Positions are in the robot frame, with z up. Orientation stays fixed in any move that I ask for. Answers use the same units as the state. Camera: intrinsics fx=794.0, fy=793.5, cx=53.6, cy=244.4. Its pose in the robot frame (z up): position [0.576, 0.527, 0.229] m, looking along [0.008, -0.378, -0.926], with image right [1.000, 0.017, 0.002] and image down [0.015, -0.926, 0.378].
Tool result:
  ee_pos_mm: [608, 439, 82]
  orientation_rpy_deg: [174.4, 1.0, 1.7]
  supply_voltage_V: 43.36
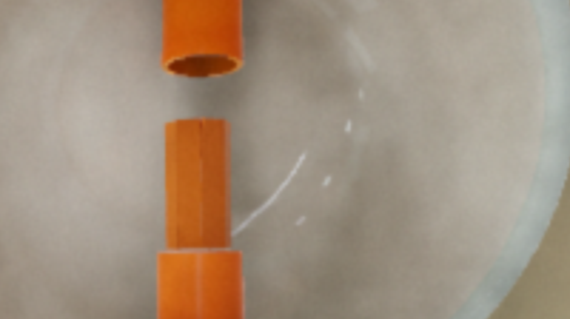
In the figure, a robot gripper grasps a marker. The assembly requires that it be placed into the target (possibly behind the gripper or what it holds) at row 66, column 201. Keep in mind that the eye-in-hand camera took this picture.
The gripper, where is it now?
[608, 439, 82]
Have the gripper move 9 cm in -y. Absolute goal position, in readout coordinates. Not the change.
[608, 349, 82]
